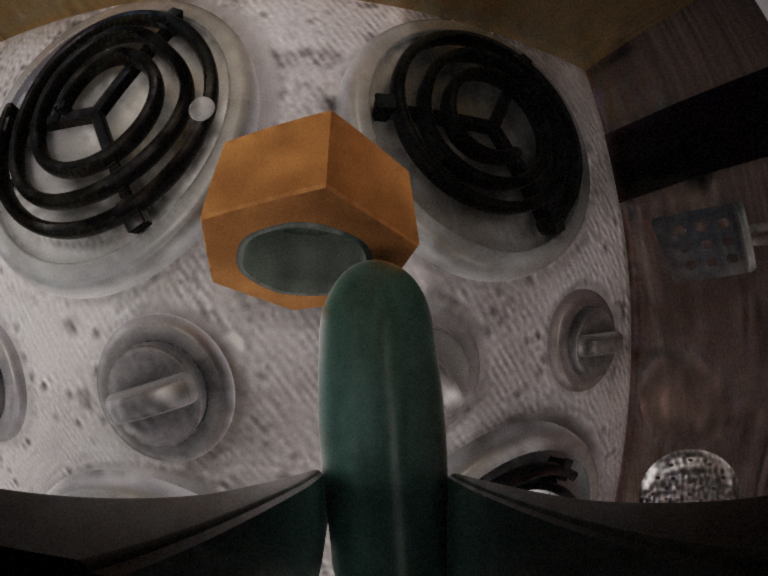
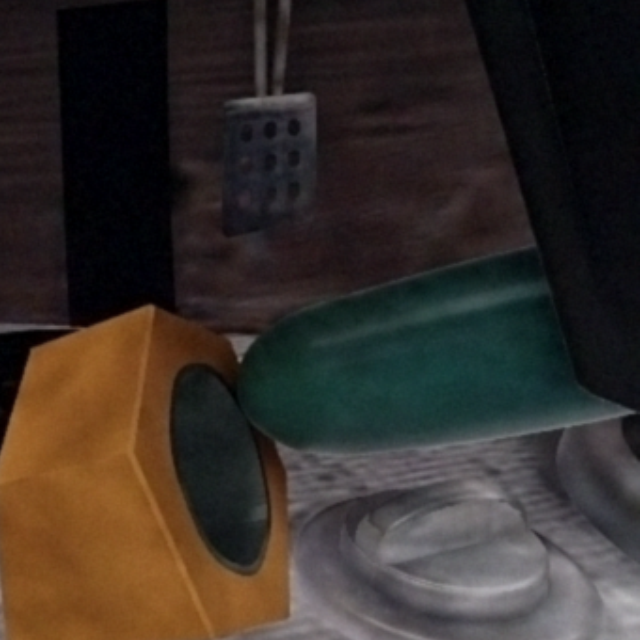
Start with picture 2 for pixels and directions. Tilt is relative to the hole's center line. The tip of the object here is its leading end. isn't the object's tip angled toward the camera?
yes
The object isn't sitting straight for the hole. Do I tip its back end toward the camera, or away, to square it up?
Toward
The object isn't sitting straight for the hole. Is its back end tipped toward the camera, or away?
Away
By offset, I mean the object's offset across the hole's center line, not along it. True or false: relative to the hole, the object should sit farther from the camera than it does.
False
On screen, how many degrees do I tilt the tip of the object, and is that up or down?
3°, down
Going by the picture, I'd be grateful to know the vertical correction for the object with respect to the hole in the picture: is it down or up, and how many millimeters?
Down, 9.2 mm
